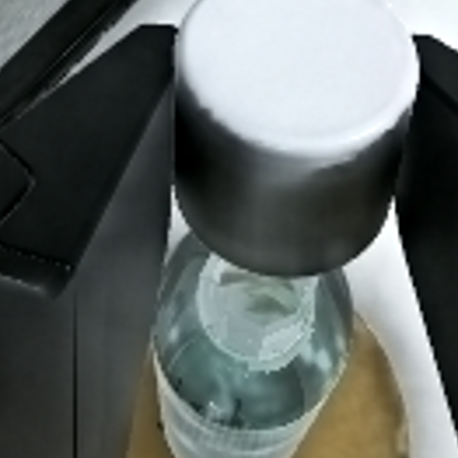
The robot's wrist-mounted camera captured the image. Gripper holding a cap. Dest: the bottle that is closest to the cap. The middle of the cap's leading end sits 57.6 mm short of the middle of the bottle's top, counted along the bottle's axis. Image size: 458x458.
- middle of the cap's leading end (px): (281, 177)
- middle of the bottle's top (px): (261, 275)
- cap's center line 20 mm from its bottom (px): (295, 54)
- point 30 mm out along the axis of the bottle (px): (275, 215)
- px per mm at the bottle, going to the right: 6.4
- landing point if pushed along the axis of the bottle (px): (253, 306)
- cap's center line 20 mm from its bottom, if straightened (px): (298, 101)

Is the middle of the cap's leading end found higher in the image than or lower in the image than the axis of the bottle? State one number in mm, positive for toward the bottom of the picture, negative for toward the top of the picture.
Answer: +4.6

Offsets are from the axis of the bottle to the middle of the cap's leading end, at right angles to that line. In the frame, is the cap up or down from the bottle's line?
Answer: It's down from the line in the frame.

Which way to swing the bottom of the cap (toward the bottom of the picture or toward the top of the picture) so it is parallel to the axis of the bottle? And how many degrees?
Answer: up, 14°

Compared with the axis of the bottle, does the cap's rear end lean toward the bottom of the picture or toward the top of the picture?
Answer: up
